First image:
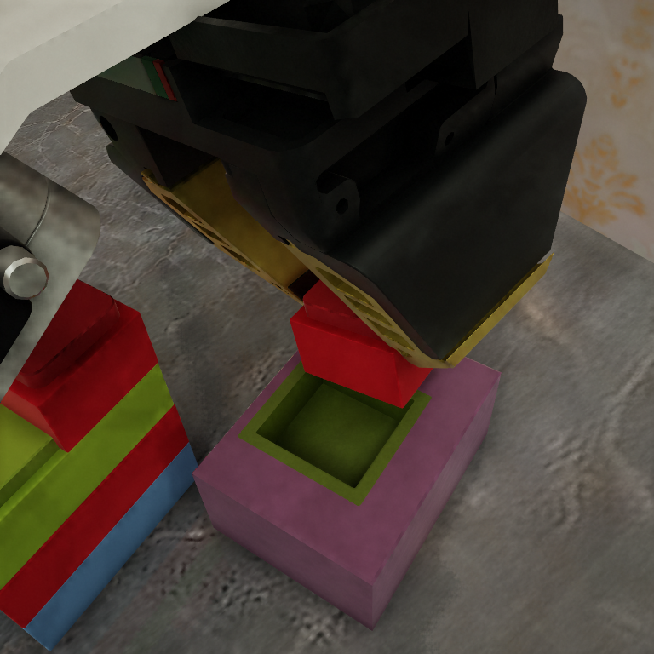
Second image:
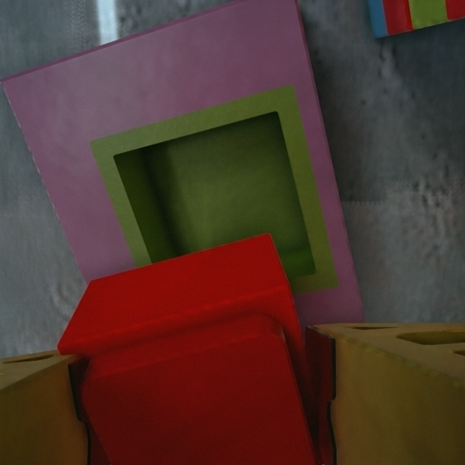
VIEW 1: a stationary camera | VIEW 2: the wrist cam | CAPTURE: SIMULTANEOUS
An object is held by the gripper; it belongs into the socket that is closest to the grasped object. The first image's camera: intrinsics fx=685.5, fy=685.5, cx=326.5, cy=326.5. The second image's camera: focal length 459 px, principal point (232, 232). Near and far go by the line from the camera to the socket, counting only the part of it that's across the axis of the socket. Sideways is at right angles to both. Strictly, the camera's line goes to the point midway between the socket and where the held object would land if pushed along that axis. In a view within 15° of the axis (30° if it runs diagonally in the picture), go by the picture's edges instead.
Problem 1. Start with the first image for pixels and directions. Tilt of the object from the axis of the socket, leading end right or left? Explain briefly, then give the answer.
Leading end at (382, 351)
10 mm back along its center line: (377, 324)
If it were straight, that would be at (383, 327)
The difference has a component of 5.3 px left
At about 3.79 px/mm, that's 5.3 / 3.79 = 1.4 mm
Its tail end leans asin(1.4 / 10) = 8° that way, so its leading end points right
Answer: Right
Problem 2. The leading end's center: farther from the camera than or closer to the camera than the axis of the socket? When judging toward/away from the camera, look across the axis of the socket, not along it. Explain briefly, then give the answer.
The first image: leading end at (382, 351), socket at (336, 416)
The second image: leading end at (204, 333), socket at (216, 215)
Let g be the gap along the axis, d the offset away from the first image's camera, and s the offset to the right in the first image
s ≈ 13.3 mm
In the first image it looks 16.7 mm out along the axis: 0.55 g + 0.83 d - 0.05 s = 16.7
In the second image it looks 8.4 mm across the axis (right is positive): 0.97 d - 0.24 s = 8.4
Solving: g = 13.5 mm, d = 12.0 mm
Answer: Farther
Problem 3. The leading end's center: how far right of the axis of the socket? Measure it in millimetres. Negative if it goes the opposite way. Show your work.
Leading end at (382, 351), socket at (336, 416)
Gap along the axis ≈ 13.6 mm
Pushed straight in, it lands at (382, 381)
Its miss has a component of 46.9 px right
Scale that way ≈ 3.52 px/mm
Offset = 46.9 / 3.52 = 13.3 mm
Answer: 13.3
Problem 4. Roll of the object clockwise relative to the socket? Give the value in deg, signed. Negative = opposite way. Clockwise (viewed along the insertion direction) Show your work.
Across its leading end, its midline runs from (336, 336) to (433, 368)
Matched to the socket, that would run from (335, 336) to (433, 367)
So it's rolled about 1° clockwise
Answer: 1
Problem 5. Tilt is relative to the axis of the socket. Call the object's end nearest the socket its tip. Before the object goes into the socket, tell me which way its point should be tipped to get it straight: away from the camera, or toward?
Away
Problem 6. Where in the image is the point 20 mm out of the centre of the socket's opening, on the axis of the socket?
(332, 373)
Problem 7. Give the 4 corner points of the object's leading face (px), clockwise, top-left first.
(365, 303), (461, 331), (402, 409), (304, 371)
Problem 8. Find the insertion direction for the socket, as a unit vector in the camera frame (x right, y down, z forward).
[0.05, 0.65, 0.75]
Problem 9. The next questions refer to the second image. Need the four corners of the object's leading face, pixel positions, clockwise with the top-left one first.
(89, 280), (269, 232), (307, 381), (148, 421)
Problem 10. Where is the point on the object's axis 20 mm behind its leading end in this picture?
(204, 414)
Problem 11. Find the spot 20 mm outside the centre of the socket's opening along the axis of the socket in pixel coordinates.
(193, 257)
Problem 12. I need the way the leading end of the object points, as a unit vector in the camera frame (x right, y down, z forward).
[-0.06, -0.35, 0.93]
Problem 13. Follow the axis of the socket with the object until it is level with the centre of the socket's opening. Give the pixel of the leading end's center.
(217, 297)
